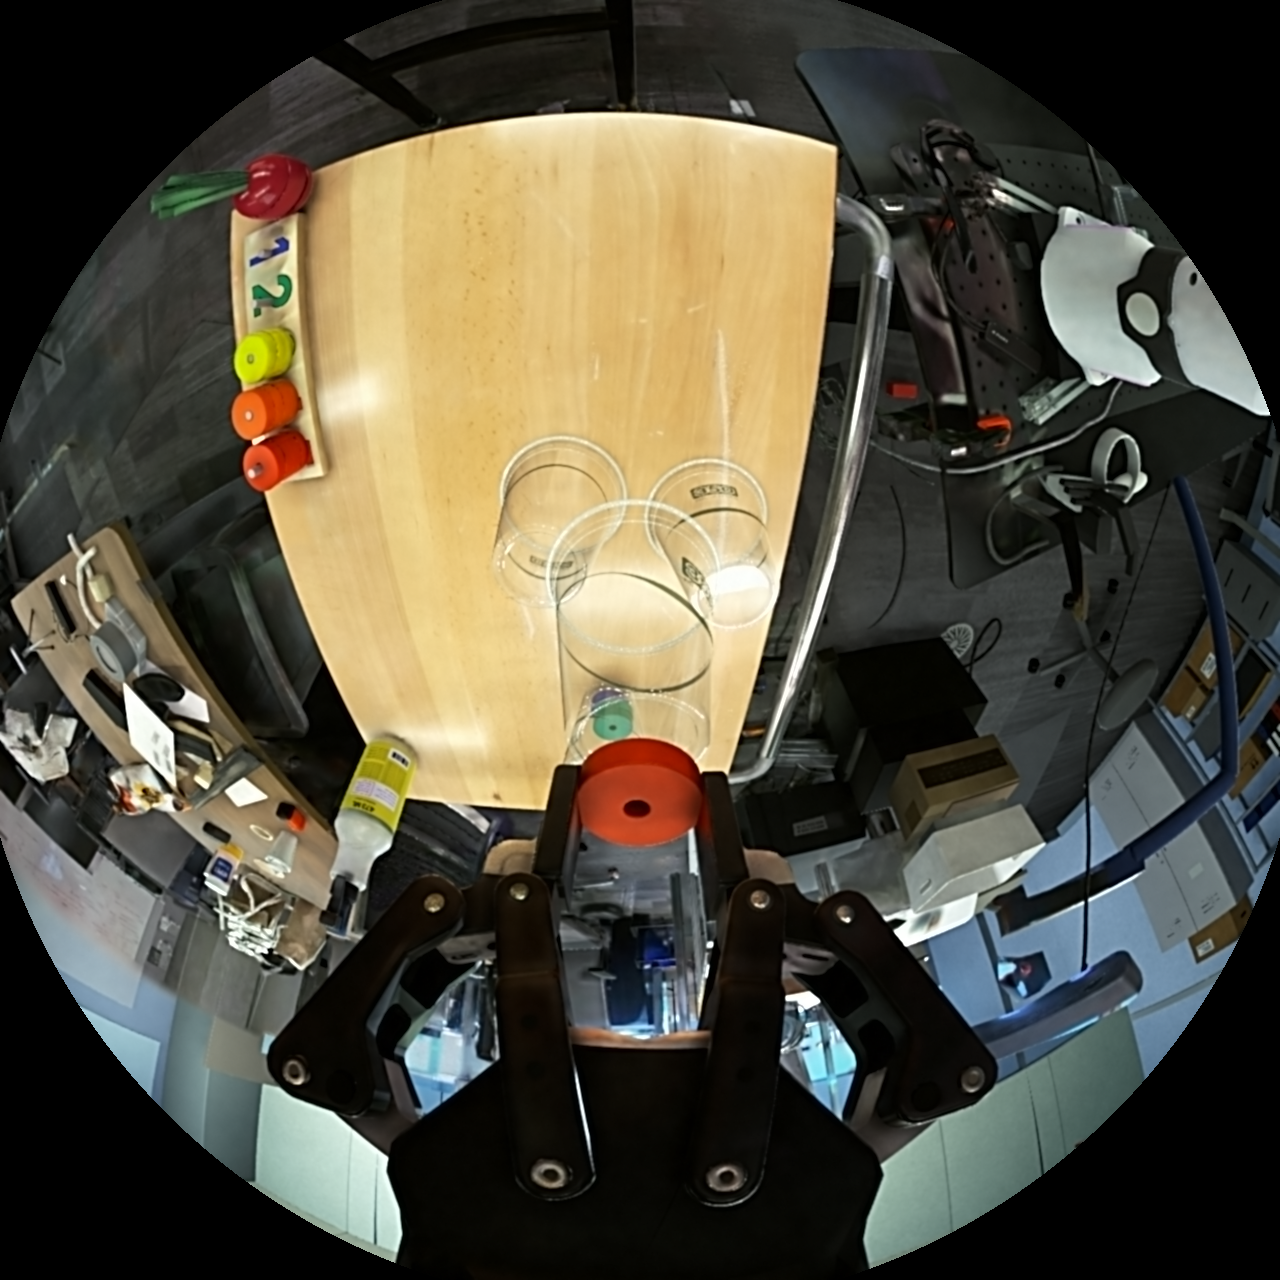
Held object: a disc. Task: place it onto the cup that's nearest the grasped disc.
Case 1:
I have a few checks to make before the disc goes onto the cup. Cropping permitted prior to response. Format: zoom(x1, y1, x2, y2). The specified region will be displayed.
zoom(460, 570, 770, 880)
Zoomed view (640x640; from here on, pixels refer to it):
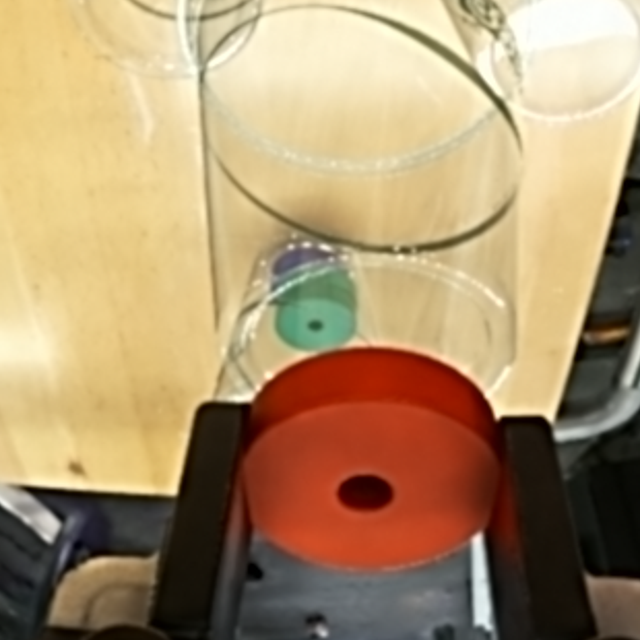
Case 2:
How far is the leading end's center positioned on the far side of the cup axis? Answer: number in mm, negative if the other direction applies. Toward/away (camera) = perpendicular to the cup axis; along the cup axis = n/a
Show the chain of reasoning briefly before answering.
Leading end at (370, 440), cup at (368, 344)
Gap along the axis ≈ 27.0 mm
Pushed straight on, it lands at (365, 303)
Its miss has a component of 40.4 px closer to the camera
Scale that way ≈ 3.94 px/mm
Offset = 40.4 / 3.94 = 10.3 mm
Answer: -10.3
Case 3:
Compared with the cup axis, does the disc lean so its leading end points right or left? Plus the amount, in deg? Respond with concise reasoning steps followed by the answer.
Leading end at (370, 440)
10 mm back along its center line: (369, 492)
If it were straight, that would be at (371, 499)
The difference has a component of 1.7 px left
At about 7.32 px/mm, that's 1.7 / 7.32 = 0.2 mm
Its back end leans asin(0.2 / 10) = 1° that way, so its leading end points right
Answer: 1° right
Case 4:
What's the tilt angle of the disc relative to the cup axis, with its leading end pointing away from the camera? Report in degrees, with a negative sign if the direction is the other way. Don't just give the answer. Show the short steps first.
If it were straight, the disc would be seen about 56° from end-on
It's seen about 46° from end-on
Its back end leans 56 - 46 = 10° closer to the camera, so its leading end points farther from the camera
Answer: 10
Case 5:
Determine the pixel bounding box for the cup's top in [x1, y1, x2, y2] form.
[247, 259, 487, 414]
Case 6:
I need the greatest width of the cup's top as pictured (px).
240
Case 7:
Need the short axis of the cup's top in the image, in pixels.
154
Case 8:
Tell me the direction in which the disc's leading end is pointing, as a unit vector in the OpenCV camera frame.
[0.00, -0.48, 0.88]
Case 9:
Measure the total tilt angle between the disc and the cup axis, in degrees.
9
